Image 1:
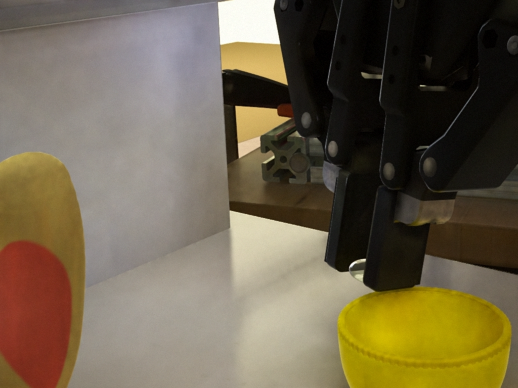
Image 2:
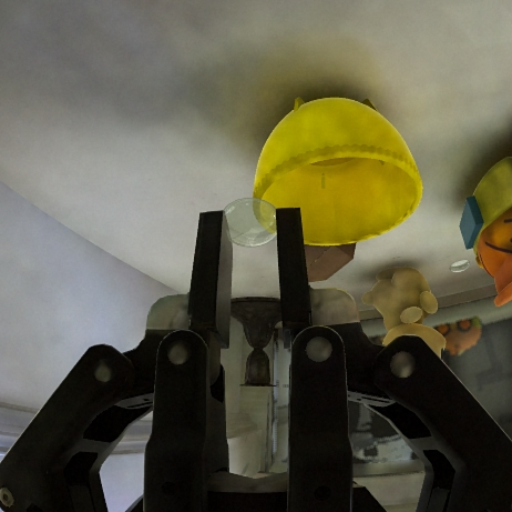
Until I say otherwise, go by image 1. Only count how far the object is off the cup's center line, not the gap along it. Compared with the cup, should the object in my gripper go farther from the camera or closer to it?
It should go closer to the camera.
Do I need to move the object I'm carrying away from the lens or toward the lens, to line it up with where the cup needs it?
I need to move it toward the lens.
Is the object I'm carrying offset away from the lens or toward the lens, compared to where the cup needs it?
It's offset away from the lens.
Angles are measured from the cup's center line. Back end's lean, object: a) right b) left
a
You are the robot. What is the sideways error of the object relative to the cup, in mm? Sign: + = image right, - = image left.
-17 mm
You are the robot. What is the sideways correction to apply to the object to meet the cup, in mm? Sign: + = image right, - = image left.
+17 mm
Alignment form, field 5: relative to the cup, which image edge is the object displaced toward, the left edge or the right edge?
Left edge
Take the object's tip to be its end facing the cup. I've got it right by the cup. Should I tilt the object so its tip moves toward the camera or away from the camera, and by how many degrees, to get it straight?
Tip away from the camera, 8°
